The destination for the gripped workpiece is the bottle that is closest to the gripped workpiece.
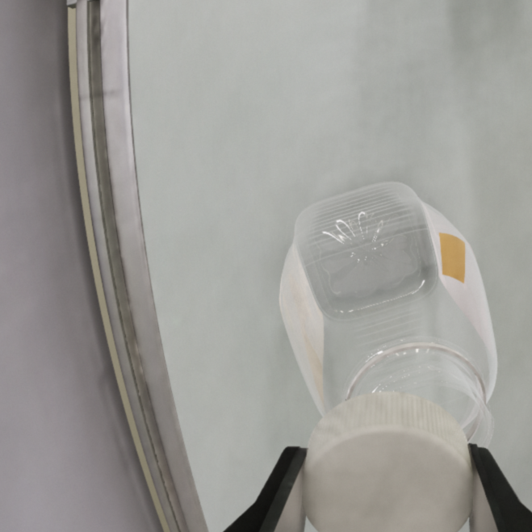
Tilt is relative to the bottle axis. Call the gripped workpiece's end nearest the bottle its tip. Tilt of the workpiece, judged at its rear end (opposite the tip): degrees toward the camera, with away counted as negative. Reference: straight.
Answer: 3°

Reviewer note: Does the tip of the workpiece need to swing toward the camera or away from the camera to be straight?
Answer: The tip needs to swing 3° toward the camera.

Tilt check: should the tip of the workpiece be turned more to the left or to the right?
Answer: left

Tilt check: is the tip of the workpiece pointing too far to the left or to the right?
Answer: right

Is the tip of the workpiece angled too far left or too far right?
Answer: Too far right

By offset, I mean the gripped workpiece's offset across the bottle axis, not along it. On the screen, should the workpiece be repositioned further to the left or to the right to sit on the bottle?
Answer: It should be repositioned further to the right.

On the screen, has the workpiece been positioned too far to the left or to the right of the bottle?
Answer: It has been positioned too far to the left.

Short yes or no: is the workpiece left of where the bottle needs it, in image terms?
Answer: Yes
